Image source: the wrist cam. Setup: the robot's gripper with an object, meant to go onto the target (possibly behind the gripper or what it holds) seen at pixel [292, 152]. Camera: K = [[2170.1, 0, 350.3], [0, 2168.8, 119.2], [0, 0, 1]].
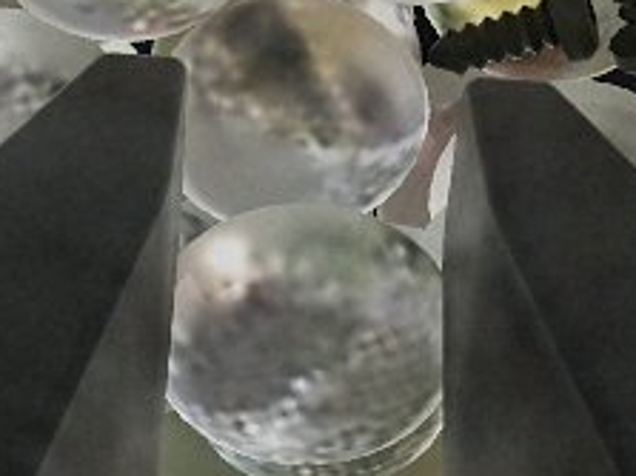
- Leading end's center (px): [304, 325]
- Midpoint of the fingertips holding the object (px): [301, 161]
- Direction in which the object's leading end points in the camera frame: [-0.01, -0.56, 0.83]
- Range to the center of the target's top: 12.0 cm
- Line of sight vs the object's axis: 40°
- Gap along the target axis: 14.1 mm
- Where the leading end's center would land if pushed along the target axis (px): [293, 159]
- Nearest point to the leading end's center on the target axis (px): [303, 318]

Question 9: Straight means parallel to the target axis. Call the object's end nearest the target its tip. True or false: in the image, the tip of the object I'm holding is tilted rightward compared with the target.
True

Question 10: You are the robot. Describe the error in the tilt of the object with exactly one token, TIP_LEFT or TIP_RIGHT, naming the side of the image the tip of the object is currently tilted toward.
TIP_RIGHT

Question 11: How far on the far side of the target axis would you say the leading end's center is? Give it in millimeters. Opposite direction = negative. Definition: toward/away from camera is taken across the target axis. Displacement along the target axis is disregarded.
0.5
